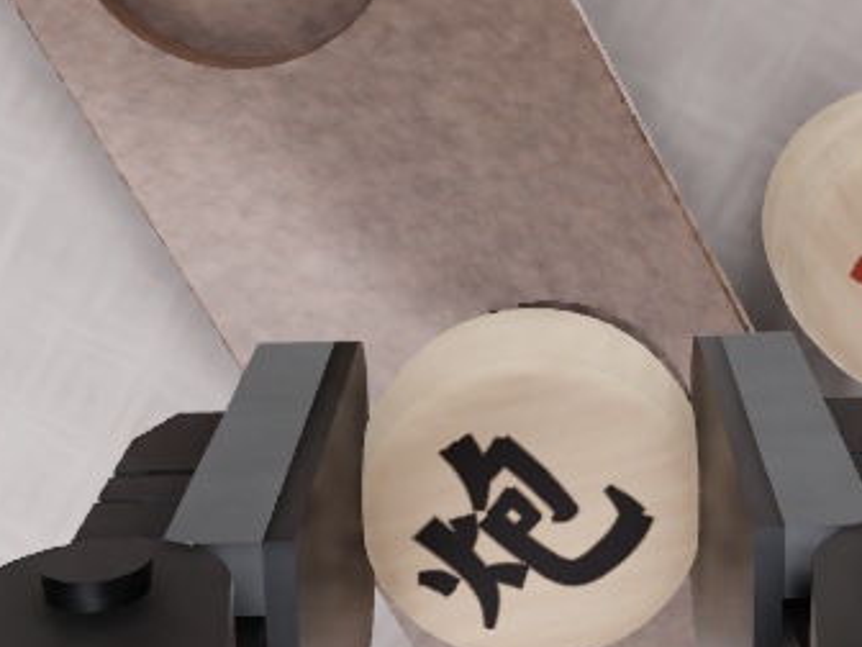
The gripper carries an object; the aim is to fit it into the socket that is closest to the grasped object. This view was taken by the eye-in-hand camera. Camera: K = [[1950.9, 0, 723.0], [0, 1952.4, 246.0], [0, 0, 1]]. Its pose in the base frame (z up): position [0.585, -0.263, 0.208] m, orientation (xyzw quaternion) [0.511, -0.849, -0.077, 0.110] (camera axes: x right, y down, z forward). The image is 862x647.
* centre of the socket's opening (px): (547, 447)
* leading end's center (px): (533, 448)
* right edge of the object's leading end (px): (694, 440)
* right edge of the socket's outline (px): (698, 438)
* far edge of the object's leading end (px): (541, 587)
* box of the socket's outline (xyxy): [393, 301, 699, 589]
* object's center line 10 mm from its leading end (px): (534, 518)
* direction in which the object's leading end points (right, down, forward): [-0.09, -0.38, 0.92]
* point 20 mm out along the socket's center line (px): (552, 535)
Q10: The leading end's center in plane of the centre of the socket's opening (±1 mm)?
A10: no
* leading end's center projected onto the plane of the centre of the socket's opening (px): (529, 337)
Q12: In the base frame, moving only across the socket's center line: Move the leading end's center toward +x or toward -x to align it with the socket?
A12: -x
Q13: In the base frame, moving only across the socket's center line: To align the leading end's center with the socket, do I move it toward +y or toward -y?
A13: +y
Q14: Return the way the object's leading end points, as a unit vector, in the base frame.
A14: [0.12, -0.08, -0.99]
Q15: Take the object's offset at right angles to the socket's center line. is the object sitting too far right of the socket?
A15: no
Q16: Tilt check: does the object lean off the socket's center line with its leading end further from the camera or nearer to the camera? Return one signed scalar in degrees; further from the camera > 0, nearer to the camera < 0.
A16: -8
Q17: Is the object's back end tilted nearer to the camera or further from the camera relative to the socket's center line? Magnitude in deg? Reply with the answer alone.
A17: further, 8°
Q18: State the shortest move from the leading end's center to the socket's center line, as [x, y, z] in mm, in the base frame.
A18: [-9.7, 3.5, 0.0]
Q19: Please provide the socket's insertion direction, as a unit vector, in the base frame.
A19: [0.00, 0.00, -1.00]
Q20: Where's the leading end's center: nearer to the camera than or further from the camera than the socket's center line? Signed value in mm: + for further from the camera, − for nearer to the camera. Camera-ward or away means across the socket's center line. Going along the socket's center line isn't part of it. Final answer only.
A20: -10.2
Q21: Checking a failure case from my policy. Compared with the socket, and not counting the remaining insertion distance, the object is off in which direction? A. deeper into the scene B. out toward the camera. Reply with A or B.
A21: B
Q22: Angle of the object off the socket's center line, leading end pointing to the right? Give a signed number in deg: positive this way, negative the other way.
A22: 1
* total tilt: 8°
